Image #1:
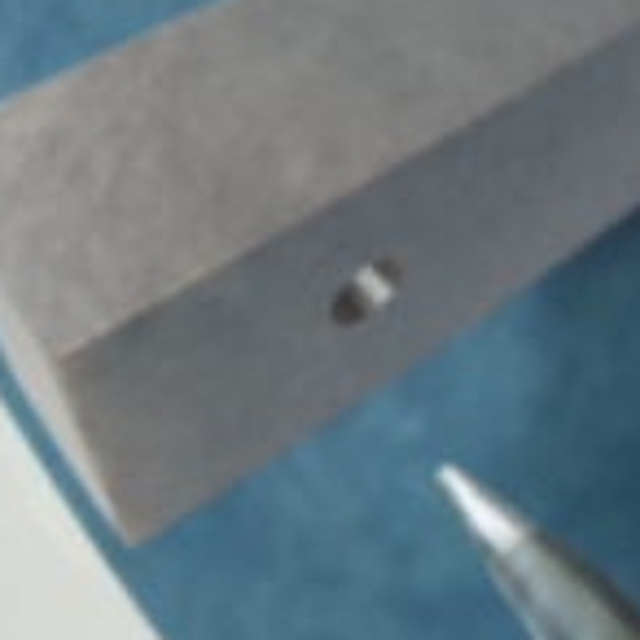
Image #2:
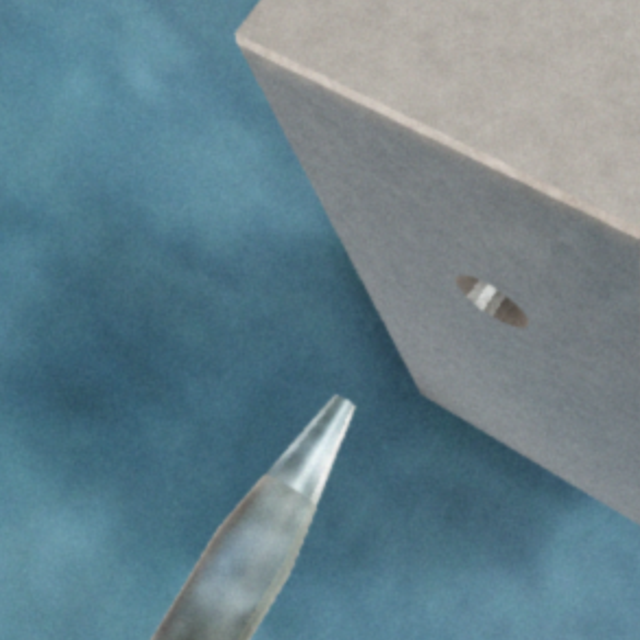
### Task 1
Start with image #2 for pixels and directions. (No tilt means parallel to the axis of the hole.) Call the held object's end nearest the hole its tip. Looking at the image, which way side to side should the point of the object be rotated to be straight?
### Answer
Right
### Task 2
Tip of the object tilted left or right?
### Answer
Left
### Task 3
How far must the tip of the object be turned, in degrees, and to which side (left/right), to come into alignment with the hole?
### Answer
4 degrees, right
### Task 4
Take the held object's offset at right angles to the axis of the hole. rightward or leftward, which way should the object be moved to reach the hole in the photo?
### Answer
rightward
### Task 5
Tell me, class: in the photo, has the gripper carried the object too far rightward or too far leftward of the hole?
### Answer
It has carried it too far leftward.
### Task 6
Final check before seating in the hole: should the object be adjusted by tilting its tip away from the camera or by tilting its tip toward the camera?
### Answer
It should be adjusted by tilting its tip 4° toward the camera.
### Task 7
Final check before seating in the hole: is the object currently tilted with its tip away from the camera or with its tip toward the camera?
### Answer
It is tilted with its tip 4° away from the camera.
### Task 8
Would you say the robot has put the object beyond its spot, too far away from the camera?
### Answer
No
